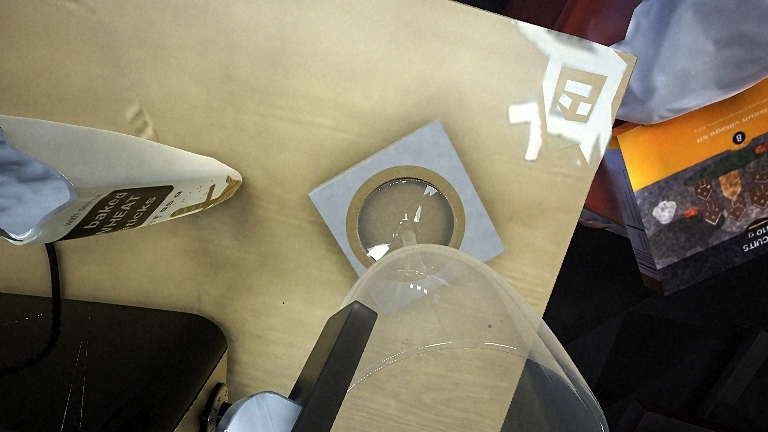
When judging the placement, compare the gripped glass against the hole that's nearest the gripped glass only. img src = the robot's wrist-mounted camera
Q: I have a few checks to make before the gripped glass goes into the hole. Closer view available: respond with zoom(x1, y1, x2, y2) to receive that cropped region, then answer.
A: zoom(230, 72, 590, 432)
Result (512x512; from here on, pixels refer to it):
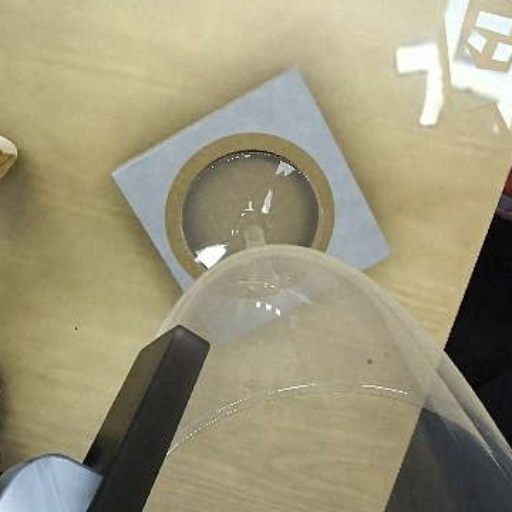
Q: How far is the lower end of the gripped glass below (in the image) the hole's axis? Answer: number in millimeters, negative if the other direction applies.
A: -1.0
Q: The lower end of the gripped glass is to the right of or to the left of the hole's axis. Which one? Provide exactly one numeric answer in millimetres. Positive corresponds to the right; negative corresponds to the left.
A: -0.9
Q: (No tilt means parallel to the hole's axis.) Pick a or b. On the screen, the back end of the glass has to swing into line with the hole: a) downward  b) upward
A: b
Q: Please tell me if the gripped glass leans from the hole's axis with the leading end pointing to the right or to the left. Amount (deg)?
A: 2 deg right
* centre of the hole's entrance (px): [250, 218]
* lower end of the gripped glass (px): [251, 222]
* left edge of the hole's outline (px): [181, 219]
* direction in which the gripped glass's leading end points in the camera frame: [0.00, -0.27, 0.96]
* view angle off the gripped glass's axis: 18 deg
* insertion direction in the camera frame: [-0.04, -0.21, 0.98]
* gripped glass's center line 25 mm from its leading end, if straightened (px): [256, 234]
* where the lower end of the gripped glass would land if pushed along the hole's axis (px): [248, 216]
